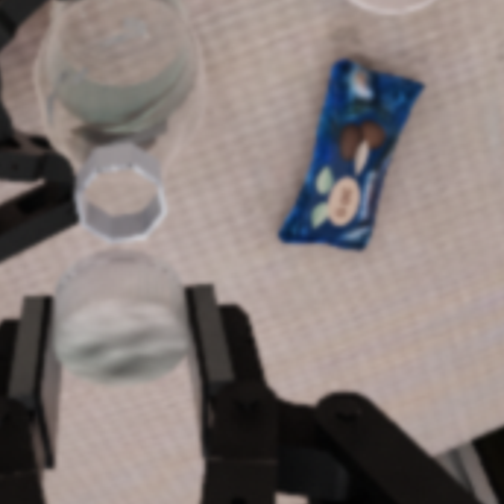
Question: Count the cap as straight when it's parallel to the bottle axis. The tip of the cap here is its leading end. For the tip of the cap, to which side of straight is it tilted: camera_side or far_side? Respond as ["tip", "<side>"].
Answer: ["tip", "camera_side"]
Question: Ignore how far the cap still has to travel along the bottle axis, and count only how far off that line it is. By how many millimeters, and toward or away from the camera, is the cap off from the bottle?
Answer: 4.2 mm away from the camera.
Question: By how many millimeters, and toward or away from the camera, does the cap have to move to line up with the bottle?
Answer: 4.2 mm toward the camera.
